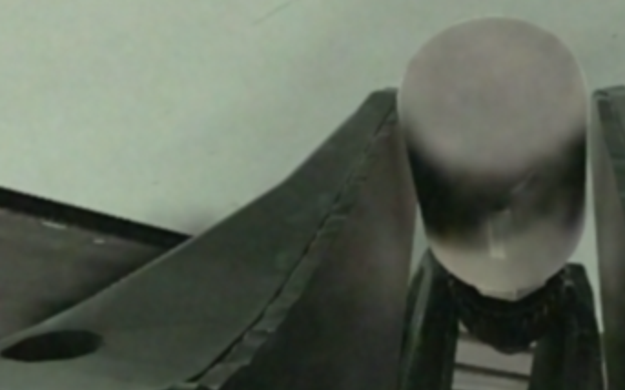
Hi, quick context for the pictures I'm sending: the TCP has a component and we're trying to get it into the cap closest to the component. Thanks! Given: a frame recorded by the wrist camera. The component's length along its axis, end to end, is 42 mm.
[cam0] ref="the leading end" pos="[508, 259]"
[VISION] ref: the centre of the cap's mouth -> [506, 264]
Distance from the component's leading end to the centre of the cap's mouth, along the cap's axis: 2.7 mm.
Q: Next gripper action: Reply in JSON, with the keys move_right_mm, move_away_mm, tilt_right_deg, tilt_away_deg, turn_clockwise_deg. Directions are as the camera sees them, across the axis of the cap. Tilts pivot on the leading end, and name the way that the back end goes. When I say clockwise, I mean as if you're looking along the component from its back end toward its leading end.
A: {"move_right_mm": -0.4, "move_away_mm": 0.4, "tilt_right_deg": 1, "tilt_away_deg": 0, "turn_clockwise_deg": 0}
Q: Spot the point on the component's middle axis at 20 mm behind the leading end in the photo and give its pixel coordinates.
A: [501, 185]
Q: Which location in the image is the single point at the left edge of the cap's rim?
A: [455, 268]
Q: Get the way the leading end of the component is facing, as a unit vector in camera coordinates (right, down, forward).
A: [0.03, 0.58, 0.81]
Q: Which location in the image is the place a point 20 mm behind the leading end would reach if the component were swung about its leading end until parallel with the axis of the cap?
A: [504, 185]
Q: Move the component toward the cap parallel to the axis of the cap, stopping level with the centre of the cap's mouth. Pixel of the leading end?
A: [509, 267]
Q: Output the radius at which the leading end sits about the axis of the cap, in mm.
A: 1
